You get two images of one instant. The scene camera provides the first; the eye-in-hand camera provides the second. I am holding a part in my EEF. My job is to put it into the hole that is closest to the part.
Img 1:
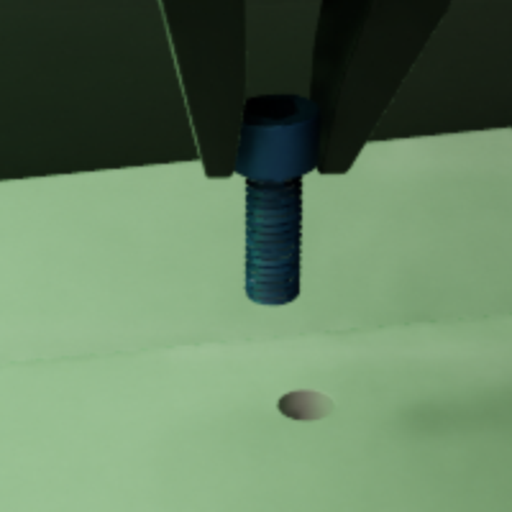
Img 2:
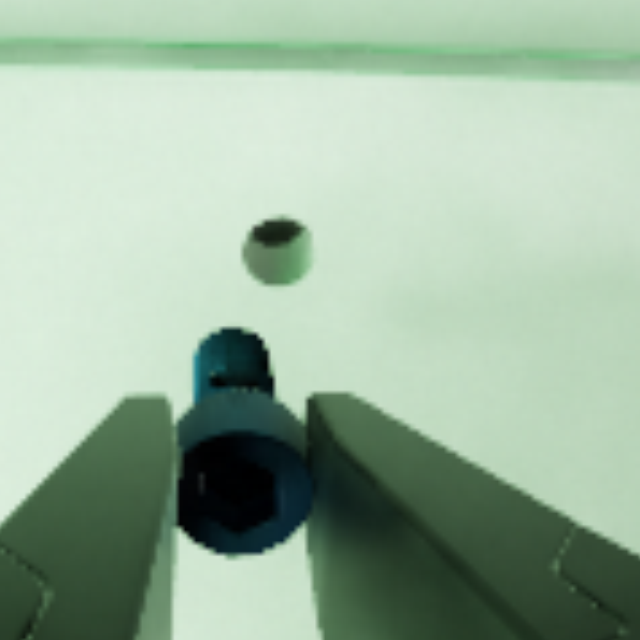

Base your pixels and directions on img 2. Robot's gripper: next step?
Shift the part 6.5 mm right and 2.6 mm closer to the camera. Then slide it straight in.
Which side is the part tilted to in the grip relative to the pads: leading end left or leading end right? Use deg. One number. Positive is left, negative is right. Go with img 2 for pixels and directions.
-4.4
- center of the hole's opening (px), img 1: [306, 404]
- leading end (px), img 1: [272, 292]
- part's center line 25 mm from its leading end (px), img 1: [273, 135]
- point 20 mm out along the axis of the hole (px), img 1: [308, 298]
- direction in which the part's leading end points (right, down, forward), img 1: [0.10, 0.82, 0.56]
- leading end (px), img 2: [231, 359]
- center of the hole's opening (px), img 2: [279, 252]
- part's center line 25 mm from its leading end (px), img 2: [236, 480]
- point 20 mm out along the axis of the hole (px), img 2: [289, 319]
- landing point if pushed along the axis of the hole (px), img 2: [228, 276]
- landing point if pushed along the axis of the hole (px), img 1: [271, 419]
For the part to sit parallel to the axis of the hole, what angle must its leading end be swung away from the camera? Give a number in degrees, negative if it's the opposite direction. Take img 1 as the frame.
1.0
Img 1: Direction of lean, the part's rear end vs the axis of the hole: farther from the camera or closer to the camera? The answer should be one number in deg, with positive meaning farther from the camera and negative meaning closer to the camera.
1.0
